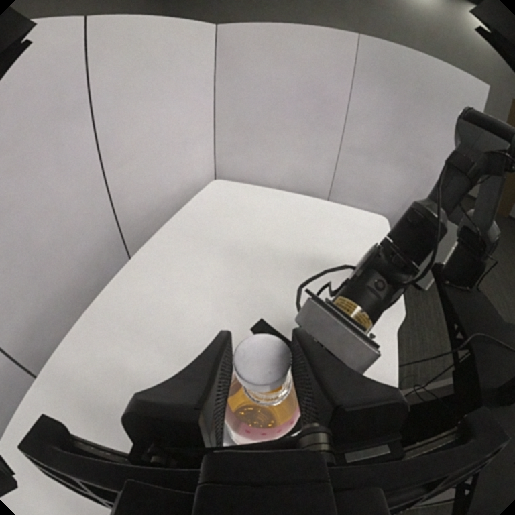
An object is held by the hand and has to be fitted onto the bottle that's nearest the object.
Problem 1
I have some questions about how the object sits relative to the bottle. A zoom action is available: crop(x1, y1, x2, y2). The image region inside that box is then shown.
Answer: crop(210, 320, 330, 440)
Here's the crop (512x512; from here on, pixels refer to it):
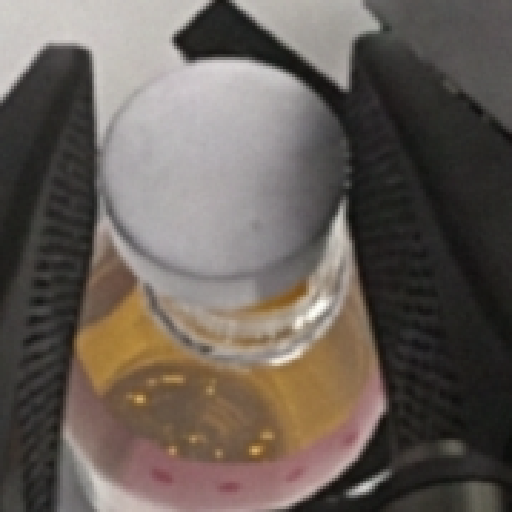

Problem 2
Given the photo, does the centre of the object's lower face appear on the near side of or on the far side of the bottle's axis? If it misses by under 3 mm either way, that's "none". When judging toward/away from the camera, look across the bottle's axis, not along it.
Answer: none

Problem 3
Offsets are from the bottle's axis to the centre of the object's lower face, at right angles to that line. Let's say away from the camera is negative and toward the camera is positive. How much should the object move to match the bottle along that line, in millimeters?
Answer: +2.1 mm

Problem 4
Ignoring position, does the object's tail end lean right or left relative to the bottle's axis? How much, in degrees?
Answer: left, 5.6 degrees

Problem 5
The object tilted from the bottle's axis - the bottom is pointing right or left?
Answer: right

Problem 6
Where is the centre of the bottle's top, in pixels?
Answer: (251, 236)

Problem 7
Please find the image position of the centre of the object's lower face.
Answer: (224, 201)

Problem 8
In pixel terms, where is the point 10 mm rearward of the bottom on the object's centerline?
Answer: (223, 169)

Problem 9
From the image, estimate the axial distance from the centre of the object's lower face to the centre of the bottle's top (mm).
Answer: 4.8 mm

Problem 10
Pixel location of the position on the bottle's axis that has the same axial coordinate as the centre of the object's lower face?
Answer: (255, 223)

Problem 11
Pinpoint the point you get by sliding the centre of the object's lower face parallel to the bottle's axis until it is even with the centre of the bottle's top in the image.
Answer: (222, 214)
